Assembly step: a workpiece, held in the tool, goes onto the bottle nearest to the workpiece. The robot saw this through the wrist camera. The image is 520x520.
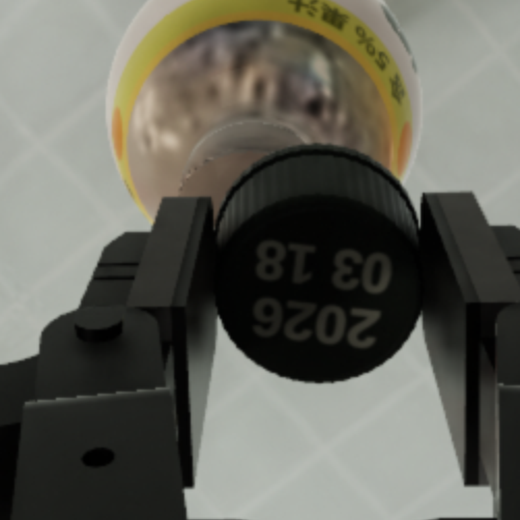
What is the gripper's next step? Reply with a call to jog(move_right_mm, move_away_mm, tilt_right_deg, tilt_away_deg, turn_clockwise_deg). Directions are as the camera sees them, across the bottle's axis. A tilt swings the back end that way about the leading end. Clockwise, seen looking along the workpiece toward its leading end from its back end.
jog(-10.2, 3.3, 0, -4, 0)
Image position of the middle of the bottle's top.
(250, 225)
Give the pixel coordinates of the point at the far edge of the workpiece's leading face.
(312, 328)
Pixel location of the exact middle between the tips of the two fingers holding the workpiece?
(318, 277)
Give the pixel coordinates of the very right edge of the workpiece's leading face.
(419, 241)
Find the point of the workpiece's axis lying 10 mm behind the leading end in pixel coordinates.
(318, 270)
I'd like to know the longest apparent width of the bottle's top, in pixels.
156
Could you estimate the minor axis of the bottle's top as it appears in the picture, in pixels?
145
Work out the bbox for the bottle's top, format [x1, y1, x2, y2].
[173, 152, 328, 297]
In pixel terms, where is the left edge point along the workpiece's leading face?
(214, 233)
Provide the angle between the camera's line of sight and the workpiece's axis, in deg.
27
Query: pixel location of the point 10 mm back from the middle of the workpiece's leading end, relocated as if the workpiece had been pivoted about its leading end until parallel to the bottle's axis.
(317, 266)
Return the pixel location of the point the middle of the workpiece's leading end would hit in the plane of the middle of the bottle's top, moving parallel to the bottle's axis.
(315, 209)
